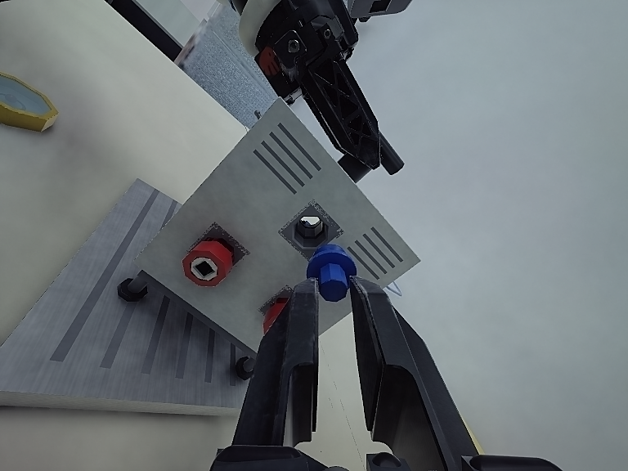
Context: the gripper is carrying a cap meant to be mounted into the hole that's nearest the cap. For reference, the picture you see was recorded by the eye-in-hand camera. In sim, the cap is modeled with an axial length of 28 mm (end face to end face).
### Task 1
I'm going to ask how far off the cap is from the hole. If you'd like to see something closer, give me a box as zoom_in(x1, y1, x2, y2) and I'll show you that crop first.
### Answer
zoom_in(260, 200, 380, 320)
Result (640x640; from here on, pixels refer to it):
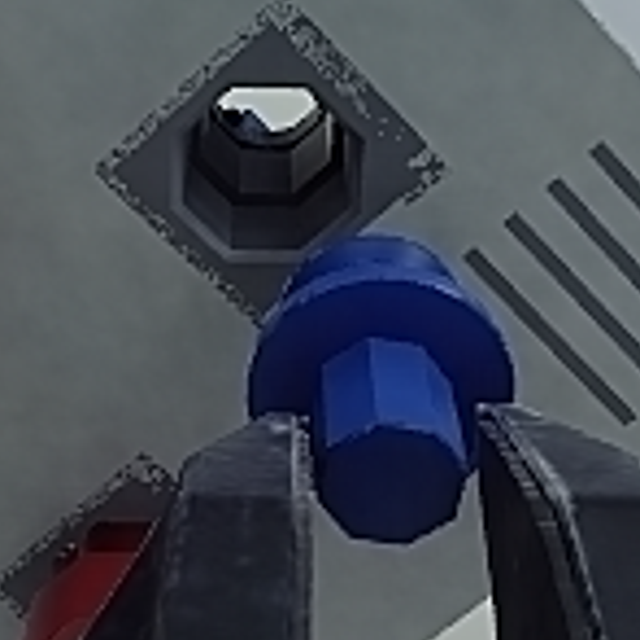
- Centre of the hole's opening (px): (266, 172)
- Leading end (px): (370, 310)
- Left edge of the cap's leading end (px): (282, 317)
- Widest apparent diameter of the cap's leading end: 177 px
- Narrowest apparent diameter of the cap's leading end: 157 px
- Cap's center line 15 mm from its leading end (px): (380, 394)
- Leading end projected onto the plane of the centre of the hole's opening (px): (357, 232)
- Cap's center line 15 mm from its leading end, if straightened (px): (383, 389)

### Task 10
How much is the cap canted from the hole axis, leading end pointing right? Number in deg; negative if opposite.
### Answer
1

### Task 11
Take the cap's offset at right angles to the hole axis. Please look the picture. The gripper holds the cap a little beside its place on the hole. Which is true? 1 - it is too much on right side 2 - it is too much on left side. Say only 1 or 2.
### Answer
1

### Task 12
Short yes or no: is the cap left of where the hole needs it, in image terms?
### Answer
No

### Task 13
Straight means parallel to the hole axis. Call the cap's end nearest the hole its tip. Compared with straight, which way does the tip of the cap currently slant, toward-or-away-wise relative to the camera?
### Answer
Toward the camera

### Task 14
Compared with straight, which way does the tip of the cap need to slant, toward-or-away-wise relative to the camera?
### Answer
Away from the camera

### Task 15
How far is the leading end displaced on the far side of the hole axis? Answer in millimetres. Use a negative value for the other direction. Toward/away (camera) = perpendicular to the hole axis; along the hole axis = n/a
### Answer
7.9

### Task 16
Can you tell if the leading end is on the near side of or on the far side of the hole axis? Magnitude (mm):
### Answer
7.9 mm to the far side
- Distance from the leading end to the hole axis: 12.3 mm
